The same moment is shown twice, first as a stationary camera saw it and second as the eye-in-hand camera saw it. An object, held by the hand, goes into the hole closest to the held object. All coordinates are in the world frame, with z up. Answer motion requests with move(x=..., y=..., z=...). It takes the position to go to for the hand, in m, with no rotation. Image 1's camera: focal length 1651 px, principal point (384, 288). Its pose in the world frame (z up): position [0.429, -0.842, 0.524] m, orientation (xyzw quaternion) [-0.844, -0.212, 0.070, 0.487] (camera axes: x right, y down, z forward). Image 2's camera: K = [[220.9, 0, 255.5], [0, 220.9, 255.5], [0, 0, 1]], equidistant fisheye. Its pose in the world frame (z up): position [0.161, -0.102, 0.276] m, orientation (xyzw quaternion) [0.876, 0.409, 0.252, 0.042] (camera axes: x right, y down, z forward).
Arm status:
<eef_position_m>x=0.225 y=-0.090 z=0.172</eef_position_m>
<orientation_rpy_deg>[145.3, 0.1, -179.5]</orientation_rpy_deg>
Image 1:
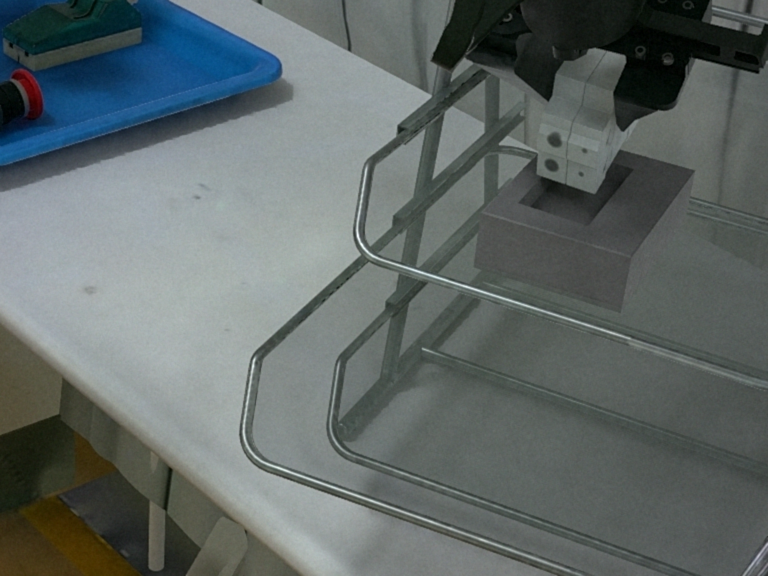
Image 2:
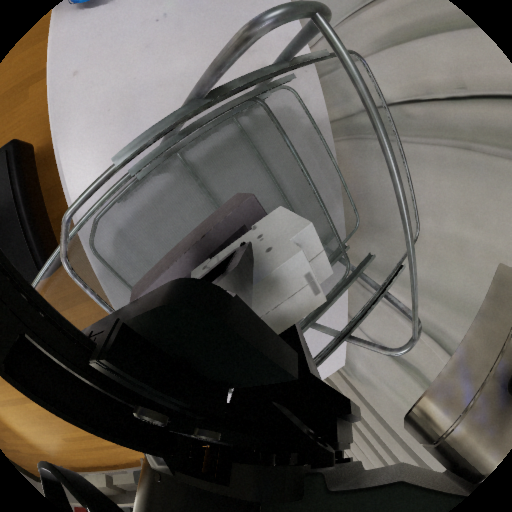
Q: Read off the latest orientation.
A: [145.3, 0.1, -179.5]
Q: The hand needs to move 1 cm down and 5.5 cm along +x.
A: move(x=0.280, y=-0.090, z=0.162)
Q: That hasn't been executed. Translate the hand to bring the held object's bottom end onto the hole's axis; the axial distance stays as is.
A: move(x=0.229, y=-0.114, z=0.172)
